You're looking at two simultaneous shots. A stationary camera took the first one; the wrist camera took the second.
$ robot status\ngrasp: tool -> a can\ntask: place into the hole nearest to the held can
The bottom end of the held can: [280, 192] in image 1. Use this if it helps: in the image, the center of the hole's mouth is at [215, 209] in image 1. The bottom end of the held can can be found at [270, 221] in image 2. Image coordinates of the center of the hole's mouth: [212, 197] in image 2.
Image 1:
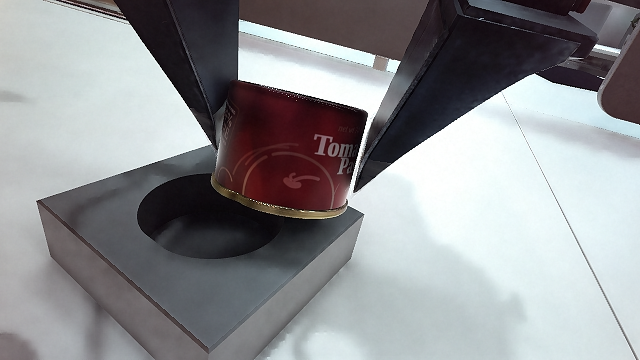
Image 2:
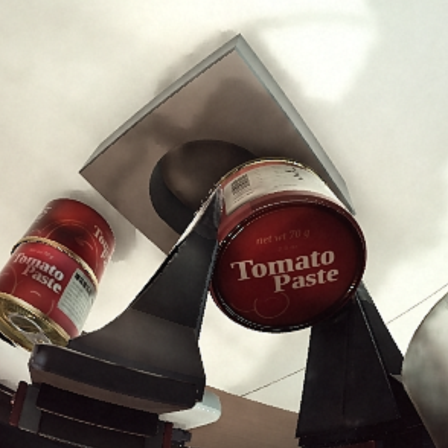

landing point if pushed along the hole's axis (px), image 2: [269, 206]
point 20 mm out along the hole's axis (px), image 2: [206, 228]
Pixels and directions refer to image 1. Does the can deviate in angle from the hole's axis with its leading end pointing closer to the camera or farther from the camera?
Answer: closer
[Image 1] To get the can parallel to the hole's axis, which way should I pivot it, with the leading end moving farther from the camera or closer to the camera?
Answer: farther
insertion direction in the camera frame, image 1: [-0.19, 0.85, 0.50]
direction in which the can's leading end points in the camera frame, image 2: [-0.11, -0.33, 0.94]
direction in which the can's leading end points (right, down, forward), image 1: [-0.23, 0.95, 0.24]
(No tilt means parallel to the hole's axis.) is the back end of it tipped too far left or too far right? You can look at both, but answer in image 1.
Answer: right
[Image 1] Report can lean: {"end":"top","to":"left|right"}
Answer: {"end":"top","to":"right"}
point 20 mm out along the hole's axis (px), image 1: [217, 165]
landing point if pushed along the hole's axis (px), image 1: [277, 211]
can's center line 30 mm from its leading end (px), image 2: [285, 259]
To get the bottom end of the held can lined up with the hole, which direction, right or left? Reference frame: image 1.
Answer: left
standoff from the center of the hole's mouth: 9.8 mm
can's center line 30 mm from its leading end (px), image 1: [296, 118]
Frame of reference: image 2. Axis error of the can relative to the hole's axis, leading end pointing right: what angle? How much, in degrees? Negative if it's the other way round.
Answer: -7
